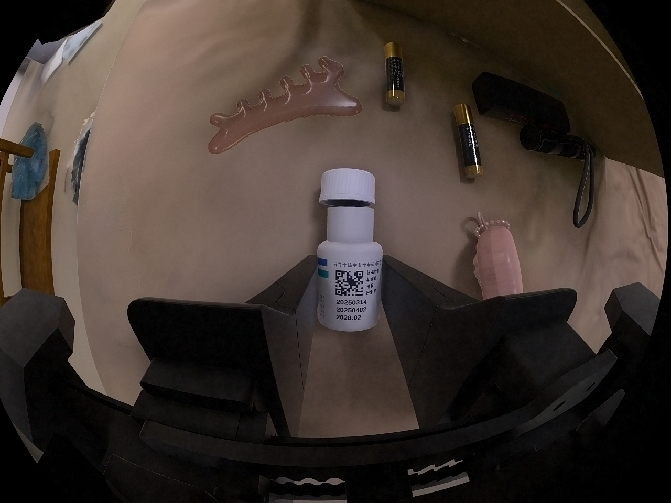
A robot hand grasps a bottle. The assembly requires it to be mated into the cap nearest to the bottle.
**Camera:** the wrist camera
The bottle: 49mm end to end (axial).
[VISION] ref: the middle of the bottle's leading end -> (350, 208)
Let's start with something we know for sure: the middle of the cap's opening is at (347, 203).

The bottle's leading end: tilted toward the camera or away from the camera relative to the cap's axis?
Toward
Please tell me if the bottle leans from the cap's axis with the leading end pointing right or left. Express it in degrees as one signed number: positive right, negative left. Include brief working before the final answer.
Leading end at (350, 208)
30 mm back along its center line: (349, 280)
If it were straight, that would be at (347, 281)
The difference has a component of 2.3 px right
At about 2.39 px/mm, that's 2.3 / 2.39 = 1.0 mm
Its tail end leans asin(1.0 / 30) = 2° that way, so its leading end points left
So: -2
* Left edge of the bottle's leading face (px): (327, 208)
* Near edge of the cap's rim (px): (347, 199)
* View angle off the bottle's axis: 86 degrees
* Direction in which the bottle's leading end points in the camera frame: [0.01, -0.99, -0.10]
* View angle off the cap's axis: 81 degrees
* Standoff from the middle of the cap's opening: 3.2 mm
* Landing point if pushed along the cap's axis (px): (350, 200)
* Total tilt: 4 degrees
